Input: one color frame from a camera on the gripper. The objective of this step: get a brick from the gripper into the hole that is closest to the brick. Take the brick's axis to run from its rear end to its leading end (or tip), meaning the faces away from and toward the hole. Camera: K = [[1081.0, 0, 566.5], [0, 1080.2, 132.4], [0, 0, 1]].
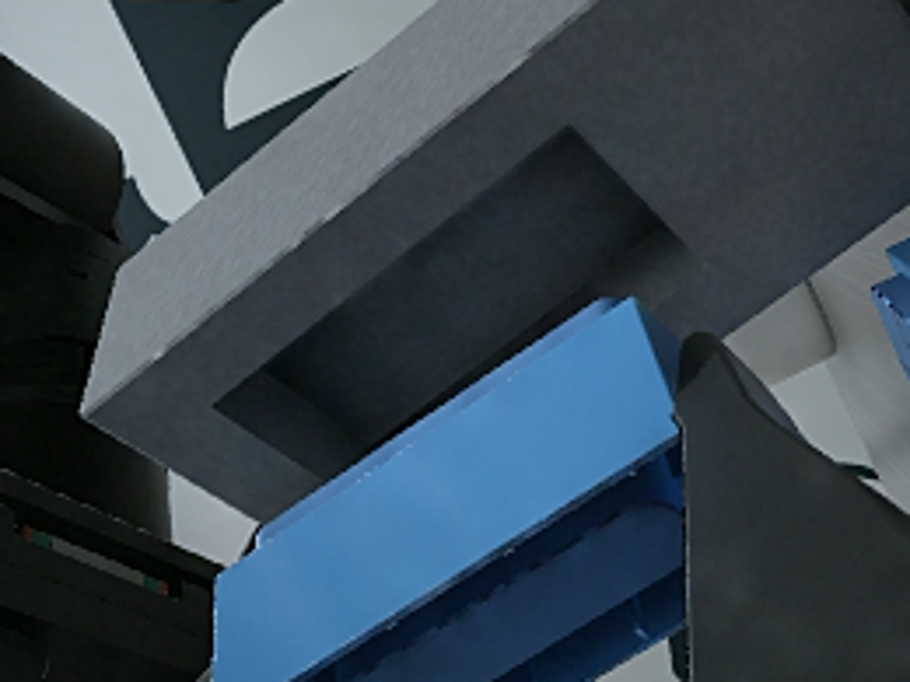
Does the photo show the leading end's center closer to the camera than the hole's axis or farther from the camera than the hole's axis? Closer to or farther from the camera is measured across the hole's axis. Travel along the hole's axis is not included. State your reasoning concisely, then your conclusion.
Leading end at (487, 460), hole at (463, 336)
Gap along the axis ≈ 20.3 mm
Pushed straight in, it lands at (469, 356)
Its miss has a component of 21.3 px farther from the camera
Scale that way ≈ 5.3 px/mm
Offset = 21.3 / 5.3 = 4.0 mm
So: Farther
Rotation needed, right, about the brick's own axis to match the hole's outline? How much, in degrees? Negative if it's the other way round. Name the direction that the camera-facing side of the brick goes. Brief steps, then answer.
Across its leading end, its midline runs from (317, 571) to (671, 339)
Matched to the hole, that would run from (321, 573) to (668, 336)
So it's rolled about 1° right
So: -1
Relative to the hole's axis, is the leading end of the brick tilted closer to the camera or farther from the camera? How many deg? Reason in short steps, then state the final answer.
Leading end at (487, 460)
20 mm back along its center line: (515, 600)
If it were straight, that would be at (510, 590)
The difference has a component of 12.2 px farther from the camera
At about 5.65 px/mm, that's 12.2 / 5.65 = 2.2 mm
Its rear end leans asin(2.2 / 20) = 6° that way, so its leading end points closer to the camera
So: 6° closer
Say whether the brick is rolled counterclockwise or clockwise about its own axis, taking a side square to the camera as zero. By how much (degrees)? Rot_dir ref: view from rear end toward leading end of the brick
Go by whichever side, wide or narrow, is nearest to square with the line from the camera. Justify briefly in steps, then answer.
Across its leading end, its midline runs from (317, 571) to (671, 339)
Square to the camera, that would run from (259, 514) to (703, 408)
So it's rolled about 31° counterclockwise
So: 31° counterclockwise
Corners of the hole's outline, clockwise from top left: (209, 406), (568, 122), (708, 267), (374, 514)
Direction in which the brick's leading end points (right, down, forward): [-0.22, -0.57, 0.79]
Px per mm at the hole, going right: 7.0
